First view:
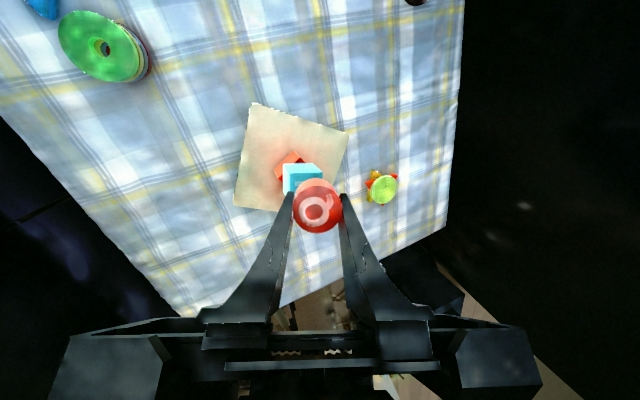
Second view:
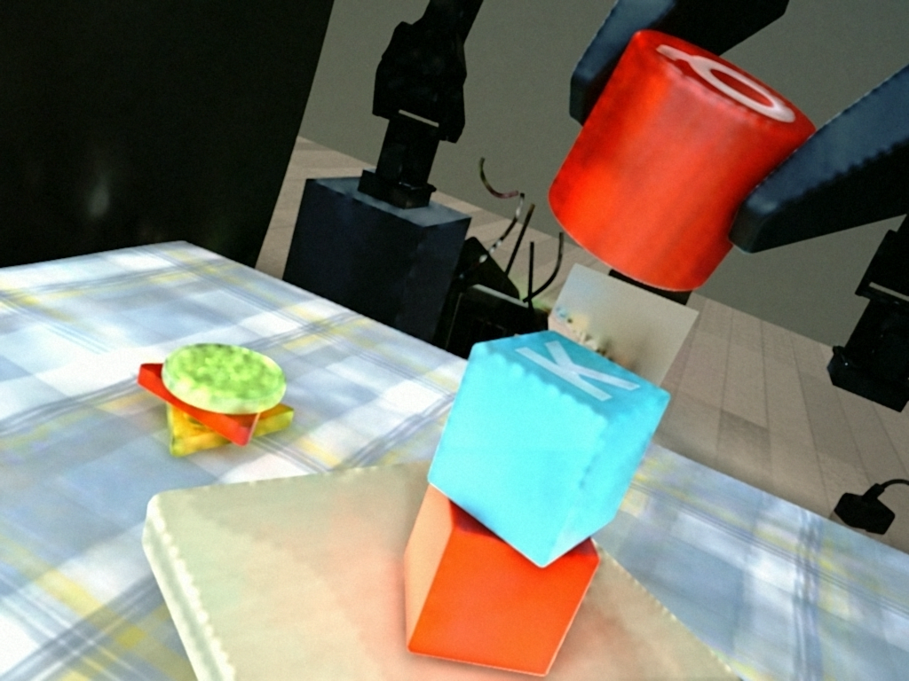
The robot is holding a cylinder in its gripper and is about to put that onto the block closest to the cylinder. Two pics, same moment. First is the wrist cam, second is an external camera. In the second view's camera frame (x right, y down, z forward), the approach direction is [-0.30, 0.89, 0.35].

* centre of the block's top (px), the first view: (306, 189)
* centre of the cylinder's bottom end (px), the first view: (315, 198)
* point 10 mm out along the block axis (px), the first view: (309, 193)
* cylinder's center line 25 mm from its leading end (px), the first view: (317, 209)
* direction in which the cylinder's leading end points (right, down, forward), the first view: [-0.07, -0.26, 0.96]
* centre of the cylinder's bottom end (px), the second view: (626, 234)
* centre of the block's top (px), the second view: (576, 368)
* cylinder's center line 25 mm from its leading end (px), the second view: (714, 100)
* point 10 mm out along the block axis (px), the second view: (596, 320)
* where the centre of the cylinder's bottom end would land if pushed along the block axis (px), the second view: (570, 372)
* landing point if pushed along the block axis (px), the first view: (305, 185)
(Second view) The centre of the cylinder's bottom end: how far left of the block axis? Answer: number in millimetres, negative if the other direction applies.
+1
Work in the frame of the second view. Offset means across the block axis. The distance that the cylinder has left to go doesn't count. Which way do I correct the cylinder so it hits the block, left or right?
right
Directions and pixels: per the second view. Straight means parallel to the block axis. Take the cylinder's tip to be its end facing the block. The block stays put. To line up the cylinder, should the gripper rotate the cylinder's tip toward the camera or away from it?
Rotate the tip 14° toward the camera.
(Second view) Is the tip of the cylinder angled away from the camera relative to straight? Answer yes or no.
yes
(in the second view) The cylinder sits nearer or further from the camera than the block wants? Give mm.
Nearer, 3 mm.
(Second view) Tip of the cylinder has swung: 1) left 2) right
1
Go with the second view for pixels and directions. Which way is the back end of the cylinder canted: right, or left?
It's canted right.
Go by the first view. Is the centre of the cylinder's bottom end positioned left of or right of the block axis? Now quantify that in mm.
0 mm
